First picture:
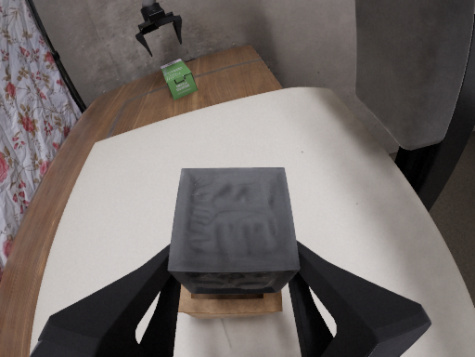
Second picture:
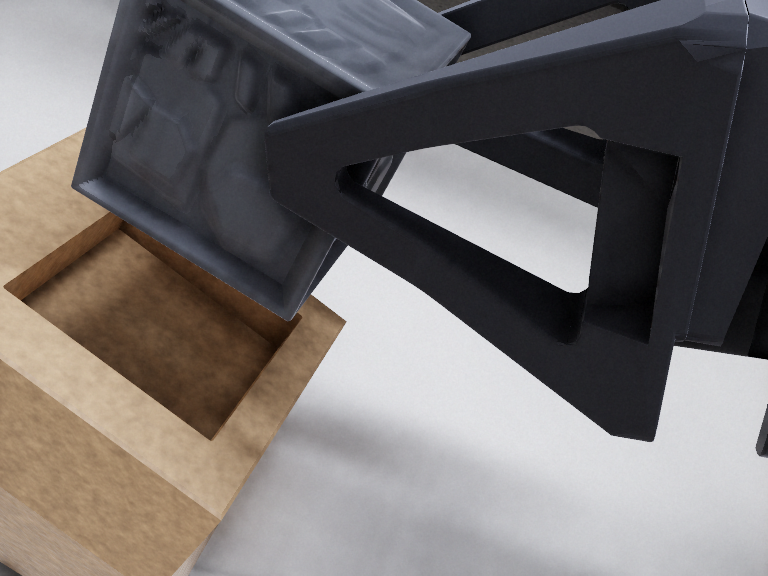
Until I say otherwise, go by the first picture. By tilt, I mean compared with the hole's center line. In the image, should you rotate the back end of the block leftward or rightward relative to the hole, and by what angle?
Rightward, 4°
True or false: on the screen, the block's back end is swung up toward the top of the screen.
True
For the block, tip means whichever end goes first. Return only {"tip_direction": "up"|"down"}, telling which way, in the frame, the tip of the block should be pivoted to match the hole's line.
{"tip_direction": "up"}
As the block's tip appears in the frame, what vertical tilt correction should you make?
Tip tilted up
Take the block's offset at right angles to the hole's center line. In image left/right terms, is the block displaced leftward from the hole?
No
